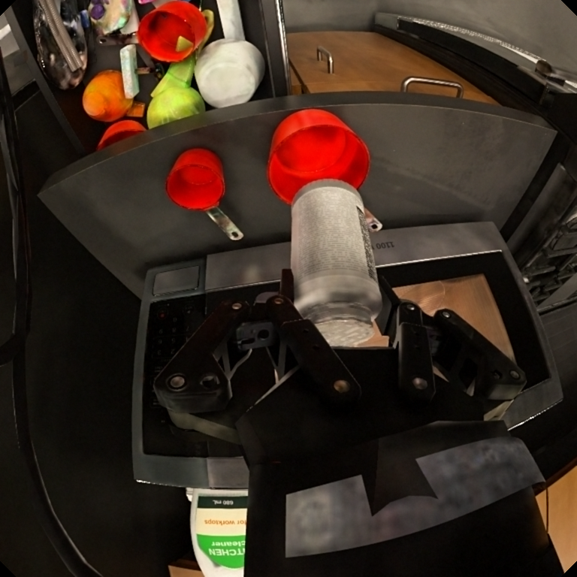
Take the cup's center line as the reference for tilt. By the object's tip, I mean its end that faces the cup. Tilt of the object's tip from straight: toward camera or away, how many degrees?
Away, 4°
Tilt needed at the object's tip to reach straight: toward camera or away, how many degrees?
Toward, 4°
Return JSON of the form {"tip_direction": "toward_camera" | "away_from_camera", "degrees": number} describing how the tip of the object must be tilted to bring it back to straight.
{"tip_direction": "toward_camera", "degrees": 4}
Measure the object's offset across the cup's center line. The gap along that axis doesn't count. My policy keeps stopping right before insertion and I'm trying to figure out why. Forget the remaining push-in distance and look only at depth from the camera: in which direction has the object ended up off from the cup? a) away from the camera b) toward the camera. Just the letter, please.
b
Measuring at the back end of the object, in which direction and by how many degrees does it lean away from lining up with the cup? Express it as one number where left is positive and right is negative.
+7°
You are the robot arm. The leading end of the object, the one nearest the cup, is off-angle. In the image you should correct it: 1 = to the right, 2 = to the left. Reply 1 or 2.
2
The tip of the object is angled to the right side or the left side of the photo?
It is angled to the right side.
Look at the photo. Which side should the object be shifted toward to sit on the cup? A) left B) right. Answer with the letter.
B
